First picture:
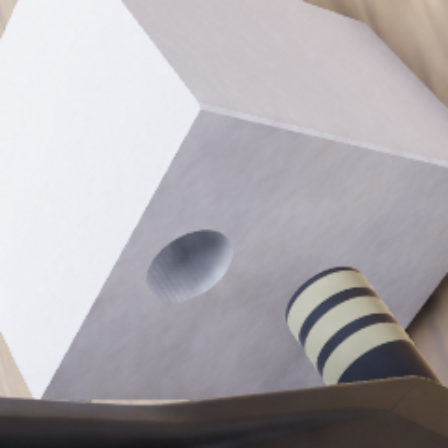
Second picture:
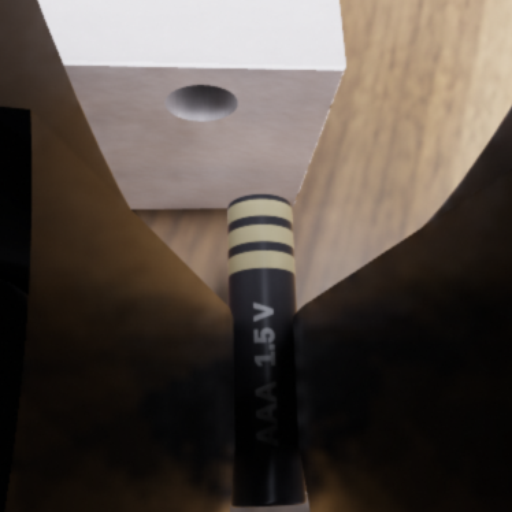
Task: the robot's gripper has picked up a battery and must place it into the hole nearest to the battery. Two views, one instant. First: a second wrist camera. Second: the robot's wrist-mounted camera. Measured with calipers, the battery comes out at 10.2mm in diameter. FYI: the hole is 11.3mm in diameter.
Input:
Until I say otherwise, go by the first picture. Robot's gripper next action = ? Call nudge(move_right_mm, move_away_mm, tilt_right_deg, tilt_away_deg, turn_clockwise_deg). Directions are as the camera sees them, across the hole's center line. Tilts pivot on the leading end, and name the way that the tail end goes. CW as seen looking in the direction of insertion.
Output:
nudge(-10.6, 0.4, 2, 0, 0)
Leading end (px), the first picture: (319, 292)
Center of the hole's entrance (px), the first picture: (190, 266)
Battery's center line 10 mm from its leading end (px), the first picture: (363, 355)
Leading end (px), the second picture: (259, 200)
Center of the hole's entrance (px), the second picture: (201, 103)
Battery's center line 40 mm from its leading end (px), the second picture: (267, 469)
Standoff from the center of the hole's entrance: 1.40 cm
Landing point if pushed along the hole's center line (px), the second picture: (255, 121)
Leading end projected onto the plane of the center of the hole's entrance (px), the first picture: (261, 214)
